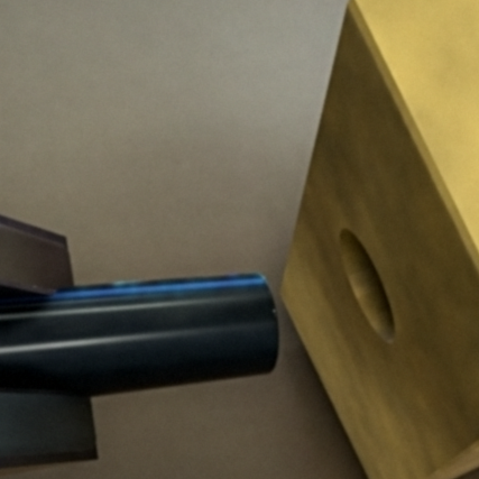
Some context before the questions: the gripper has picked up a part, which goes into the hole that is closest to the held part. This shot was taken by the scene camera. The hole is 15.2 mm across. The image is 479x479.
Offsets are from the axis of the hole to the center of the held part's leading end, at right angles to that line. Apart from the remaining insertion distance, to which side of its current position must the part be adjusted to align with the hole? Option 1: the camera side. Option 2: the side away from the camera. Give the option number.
2

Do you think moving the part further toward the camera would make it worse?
Yes

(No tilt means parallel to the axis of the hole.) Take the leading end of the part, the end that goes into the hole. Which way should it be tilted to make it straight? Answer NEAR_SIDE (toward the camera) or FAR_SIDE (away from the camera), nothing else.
NEAR_SIDE

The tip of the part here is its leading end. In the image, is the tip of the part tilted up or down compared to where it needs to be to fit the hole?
down

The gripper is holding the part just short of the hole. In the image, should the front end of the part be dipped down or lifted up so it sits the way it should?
up

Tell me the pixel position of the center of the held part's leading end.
[263, 323]

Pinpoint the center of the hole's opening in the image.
[366, 286]

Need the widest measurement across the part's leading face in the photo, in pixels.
102 px

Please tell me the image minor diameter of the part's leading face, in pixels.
31 px

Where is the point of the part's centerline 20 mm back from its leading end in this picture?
[67, 343]

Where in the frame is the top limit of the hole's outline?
[342, 228]

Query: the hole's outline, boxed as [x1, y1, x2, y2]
[339, 228, 395, 342]

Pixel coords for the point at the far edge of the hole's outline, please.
[353, 291]

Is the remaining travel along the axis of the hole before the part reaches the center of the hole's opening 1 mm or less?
No

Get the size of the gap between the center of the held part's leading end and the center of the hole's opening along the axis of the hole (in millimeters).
13 mm

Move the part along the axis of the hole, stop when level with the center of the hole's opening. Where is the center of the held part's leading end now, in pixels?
[370, 283]
